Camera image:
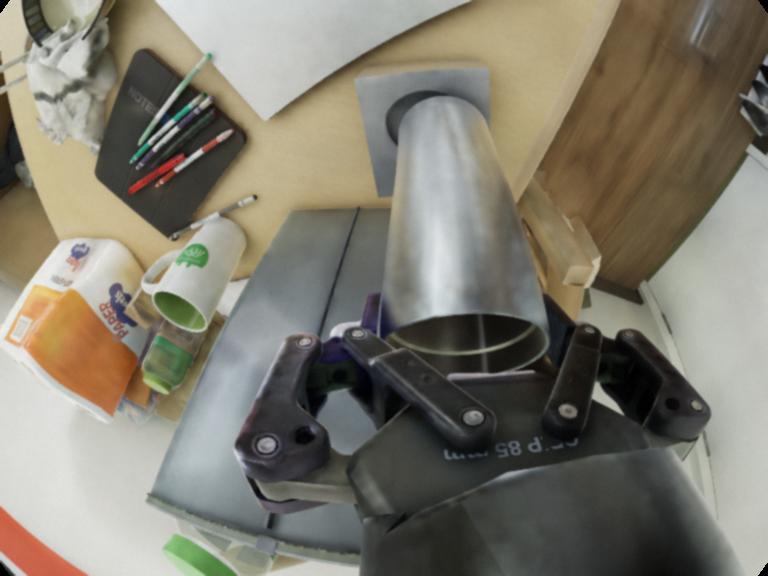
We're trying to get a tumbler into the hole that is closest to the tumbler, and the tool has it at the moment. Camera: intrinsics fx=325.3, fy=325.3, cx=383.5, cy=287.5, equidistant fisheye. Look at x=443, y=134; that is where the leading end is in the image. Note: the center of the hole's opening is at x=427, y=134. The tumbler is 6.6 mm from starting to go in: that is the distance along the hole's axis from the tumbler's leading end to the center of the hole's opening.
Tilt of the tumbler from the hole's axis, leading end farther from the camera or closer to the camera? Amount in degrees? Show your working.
If it were straight, the tumbler would be seen about 21° from end-on
It's seen about 30° from end-on
Its rear end leans 30 - 21 = 9° farther from the camera, so its leading end points closer to the camera
So: Closer, 9°
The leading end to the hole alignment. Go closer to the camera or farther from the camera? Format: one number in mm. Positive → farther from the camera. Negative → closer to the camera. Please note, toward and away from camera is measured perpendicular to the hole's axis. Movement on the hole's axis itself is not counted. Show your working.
Leading end at x=443, y=134, hole at x=427, y=134
Gap along the axis ≈ 6.6 mm
Pushed straight in, it lands at x=443, y=132
Its miss has a component of 1.4 px closer to the camera
Scale that way ≈ 1.06 px/mm
Offset = 1.4 / 1.06 = 1.3 mm
So: 1.3
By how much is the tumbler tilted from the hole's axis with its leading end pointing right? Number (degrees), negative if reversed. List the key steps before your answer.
Leading end at x=443, y=134
50 mm back along its center line: x=448, y=168
If it were straight, that would be at x=446, y=159
The difference has a component of 1.1 px right
At about 1.39 px/mm, that's 1.1 / 1.39 = 0.8 mm
Its rear end leans asin(0.8 / 50) = 1° that way, so its leading end points left
So: -1
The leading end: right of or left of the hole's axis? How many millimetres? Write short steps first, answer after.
Leading end at x=443, y=134, hole at x=427, y=134
Gap along the axis ≈ 6.6 mm
Pushed straight in, it lands at x=443, y=132
Its miss has a component of 15.3 px right
Scale that way ≈ 1.17 px/mm
Offset = 15.3 / 1.17 = 13.1 mm
So: Right, 13.1 mm
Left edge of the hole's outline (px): x=382, y=138
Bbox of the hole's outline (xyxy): [381, 90, 474, 174]
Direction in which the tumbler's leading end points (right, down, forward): [0.07, -0.84, 0.55]
